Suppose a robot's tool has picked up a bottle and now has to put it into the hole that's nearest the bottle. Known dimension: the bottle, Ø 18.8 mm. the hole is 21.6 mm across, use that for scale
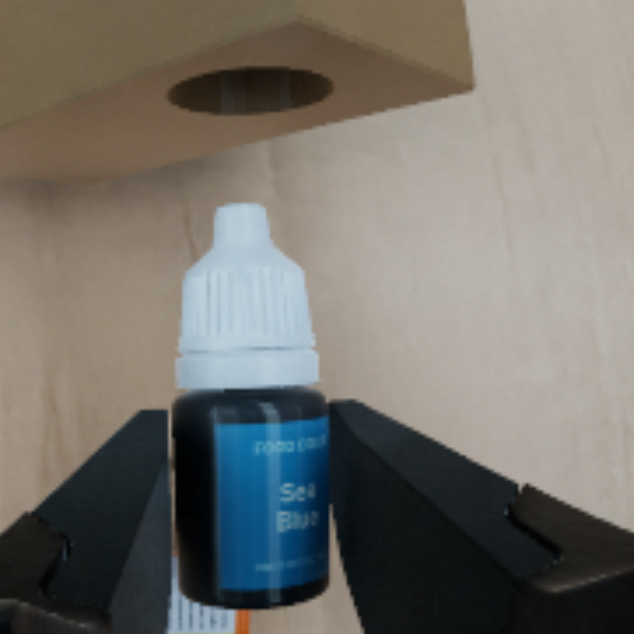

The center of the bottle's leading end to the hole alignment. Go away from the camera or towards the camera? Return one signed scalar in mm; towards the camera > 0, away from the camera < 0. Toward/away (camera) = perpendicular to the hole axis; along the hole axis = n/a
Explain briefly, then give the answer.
Leading end at [240, 206], hole at [250, 93]
Gap along the axis ≈ 15.2 mm
Pushed straight in, it lands at [232, 86]
Its miss has a component of 7.3 px towards the camera
Scale that way ≈ 2.23 px/mm
Offset = 7.3 / 2.23 = 3.3 mm
Answer: -3.3

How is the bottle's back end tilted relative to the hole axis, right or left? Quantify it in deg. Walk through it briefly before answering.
Leading end at [240, 206]
30 mm back along its center line: [250, 454]
If it were straight, that would be at [250, 454]
The difference has a component of 0.0 px left
At about 8.28 px/mm, that's 0.0 / 8.28 = 0.0 mm
Its back end leans asin(0.0 / 30) = 0° that way
Answer: 0°

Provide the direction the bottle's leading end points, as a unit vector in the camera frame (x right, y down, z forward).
[-0.04, -1.00, 0.02]

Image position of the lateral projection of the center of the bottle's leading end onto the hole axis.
[257, 209]
